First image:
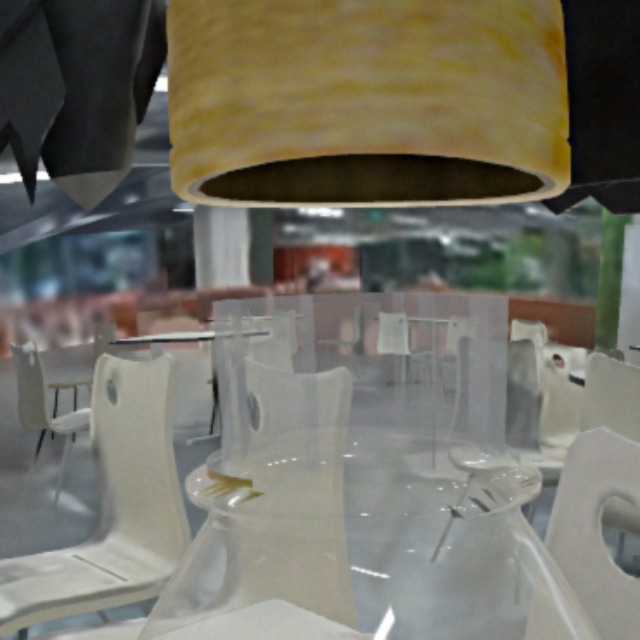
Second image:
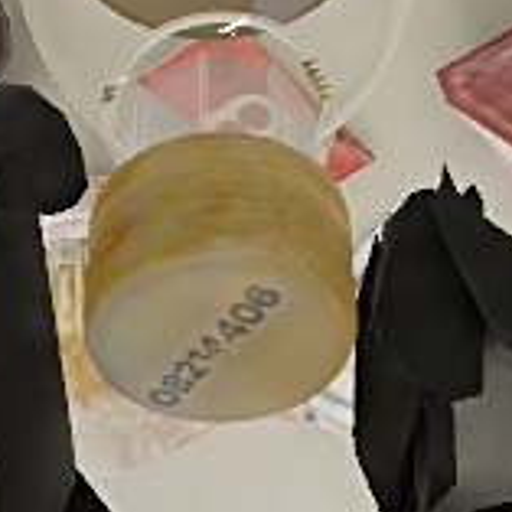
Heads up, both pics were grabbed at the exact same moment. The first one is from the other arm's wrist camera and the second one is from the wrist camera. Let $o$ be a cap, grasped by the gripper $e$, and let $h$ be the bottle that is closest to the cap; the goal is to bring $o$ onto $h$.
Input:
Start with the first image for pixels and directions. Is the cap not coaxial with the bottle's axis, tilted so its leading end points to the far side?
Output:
No
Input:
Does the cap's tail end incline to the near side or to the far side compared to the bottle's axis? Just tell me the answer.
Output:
Far side
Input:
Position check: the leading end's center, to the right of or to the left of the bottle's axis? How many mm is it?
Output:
1.2 mm right
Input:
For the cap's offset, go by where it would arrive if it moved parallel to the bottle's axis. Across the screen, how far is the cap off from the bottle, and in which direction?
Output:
1.2 mm to the right
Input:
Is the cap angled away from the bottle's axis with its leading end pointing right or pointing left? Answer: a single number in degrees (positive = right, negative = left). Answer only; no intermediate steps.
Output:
+1
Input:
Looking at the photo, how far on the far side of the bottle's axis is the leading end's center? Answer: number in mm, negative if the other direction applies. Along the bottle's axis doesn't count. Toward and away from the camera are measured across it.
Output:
-3.1
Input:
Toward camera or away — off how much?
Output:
3.1 mm toward the camera.
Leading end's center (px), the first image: [371, 185]
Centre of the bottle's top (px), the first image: [358, 291]
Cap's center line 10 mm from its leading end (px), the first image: [366, 70]
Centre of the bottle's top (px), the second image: [221, 201]
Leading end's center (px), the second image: [218, 231]
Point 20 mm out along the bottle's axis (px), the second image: [221, 325]
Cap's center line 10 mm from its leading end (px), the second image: [219, 297]
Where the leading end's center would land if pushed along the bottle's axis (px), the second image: [218, 179]
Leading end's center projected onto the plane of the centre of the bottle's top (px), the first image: [373, 291]
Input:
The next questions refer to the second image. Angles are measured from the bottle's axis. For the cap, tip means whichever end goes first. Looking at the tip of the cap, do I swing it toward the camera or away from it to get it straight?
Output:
Away
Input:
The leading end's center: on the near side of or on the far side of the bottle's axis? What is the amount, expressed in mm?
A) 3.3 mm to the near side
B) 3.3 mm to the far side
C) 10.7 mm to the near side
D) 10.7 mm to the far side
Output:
A
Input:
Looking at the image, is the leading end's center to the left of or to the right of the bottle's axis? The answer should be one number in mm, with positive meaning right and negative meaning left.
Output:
-0.3
